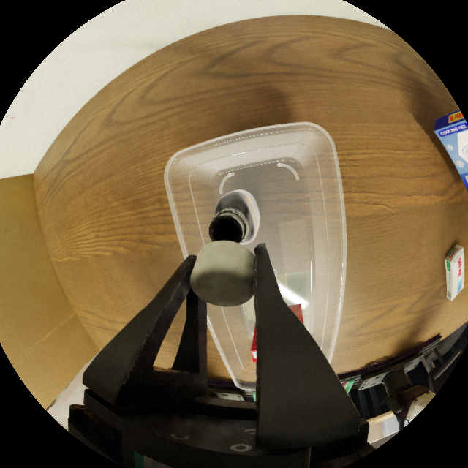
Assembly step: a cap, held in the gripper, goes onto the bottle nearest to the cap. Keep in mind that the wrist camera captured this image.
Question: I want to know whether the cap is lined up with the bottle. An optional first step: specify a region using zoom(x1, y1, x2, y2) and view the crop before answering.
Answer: zoom(180, 180, 320, 320)
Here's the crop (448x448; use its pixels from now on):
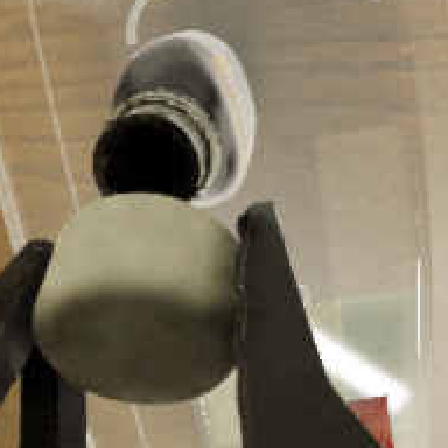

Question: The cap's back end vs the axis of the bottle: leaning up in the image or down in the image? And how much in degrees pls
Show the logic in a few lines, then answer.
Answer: Leading end at (148, 270)
10 mm back along its center line: (139, 318)
If it were straight, that would be at (131, 301)
The difference has a component of 18.0 px down in the image
At about 6.15 px/mm, that's 18.0 / 6.15 = 2.9 mm
Its back end leans asin(2.9 / 10) = 17° that way, so its leading end points up in the image
Final answer: 17° down

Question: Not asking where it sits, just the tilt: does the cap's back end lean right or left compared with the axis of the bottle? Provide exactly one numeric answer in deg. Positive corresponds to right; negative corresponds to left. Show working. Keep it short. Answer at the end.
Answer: Leading end at (148, 270)
10 mm back along its center line: (139, 318)
If it were straight, that would be at (131, 301)
The difference has a component of 6.5 px right
At about 6.99 px/mm, that's 6.5 / 6.99 = 0.9 mm
Its back end leans asin(0.9 / 10) = 5° that way, so its leading end points left
Final answer: 5

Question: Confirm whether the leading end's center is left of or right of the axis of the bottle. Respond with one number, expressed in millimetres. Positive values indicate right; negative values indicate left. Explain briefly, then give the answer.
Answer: Leading end at (148, 270), bottle at (144, 169)
Gap along the axis ≈ 38.6 mm
Pushed straight on, it lands at (190, 192)
Its miss has a component of 45.8 px right
Scale that way ≈ 4.53 px/mm
Offset = 45.8 / 4.53 = 10.1 mm
Final answer: 10.1

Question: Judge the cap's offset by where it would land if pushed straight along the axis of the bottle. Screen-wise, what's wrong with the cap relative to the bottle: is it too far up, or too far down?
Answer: It's too far down on the screen.
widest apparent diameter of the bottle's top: 111 px
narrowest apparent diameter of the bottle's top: 103 px
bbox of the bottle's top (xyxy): [91, 113, 199, 221]
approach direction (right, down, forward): [0.19, -0.28, 0.94]
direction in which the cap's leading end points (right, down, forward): [0.09, -0.55, 0.83]
